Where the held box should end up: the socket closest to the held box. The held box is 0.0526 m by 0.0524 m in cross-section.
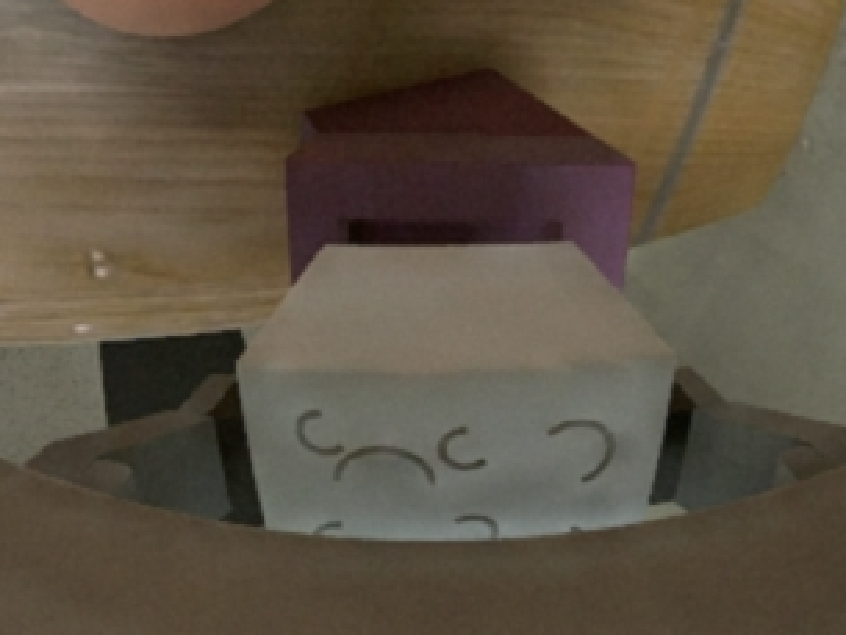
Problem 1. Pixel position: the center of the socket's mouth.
[449, 320]
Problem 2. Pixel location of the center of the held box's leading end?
[449, 357]
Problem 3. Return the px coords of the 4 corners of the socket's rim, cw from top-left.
[338, 218], [563, 220], [543, 400], [348, 400]
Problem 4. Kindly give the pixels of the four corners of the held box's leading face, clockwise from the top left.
[322, 243], [574, 240], [559, 445], [338, 448]
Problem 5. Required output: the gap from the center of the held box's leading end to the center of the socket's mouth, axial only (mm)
24.4
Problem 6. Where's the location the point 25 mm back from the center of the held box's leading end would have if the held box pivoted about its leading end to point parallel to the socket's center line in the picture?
[452, 431]
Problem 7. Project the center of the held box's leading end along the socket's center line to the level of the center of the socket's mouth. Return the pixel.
[446, 306]
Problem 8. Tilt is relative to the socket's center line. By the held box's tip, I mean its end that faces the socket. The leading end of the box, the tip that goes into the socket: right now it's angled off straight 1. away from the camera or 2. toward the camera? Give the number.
1
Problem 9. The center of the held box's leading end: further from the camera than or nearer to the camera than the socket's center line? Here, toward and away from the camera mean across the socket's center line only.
nearer
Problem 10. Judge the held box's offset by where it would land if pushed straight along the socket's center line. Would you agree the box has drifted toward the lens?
Yes
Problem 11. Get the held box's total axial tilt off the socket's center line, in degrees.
6
